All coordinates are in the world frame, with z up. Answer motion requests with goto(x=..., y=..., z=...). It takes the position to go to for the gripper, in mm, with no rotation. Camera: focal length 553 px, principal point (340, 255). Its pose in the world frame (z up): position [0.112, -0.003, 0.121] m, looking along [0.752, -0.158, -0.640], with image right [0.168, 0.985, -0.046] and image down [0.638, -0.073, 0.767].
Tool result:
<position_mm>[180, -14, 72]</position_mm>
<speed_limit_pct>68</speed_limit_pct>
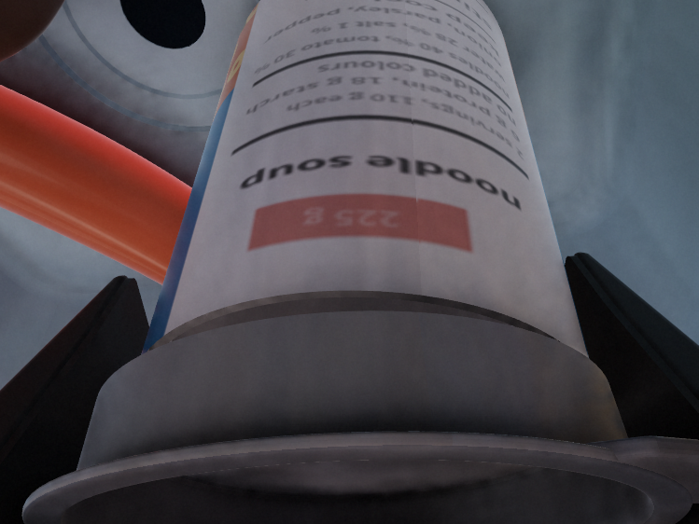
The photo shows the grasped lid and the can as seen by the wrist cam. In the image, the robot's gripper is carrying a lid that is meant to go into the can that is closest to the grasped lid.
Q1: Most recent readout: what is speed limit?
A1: 68%
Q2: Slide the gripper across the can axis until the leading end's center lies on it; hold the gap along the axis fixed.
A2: goto(x=189, y=-14, z=72)
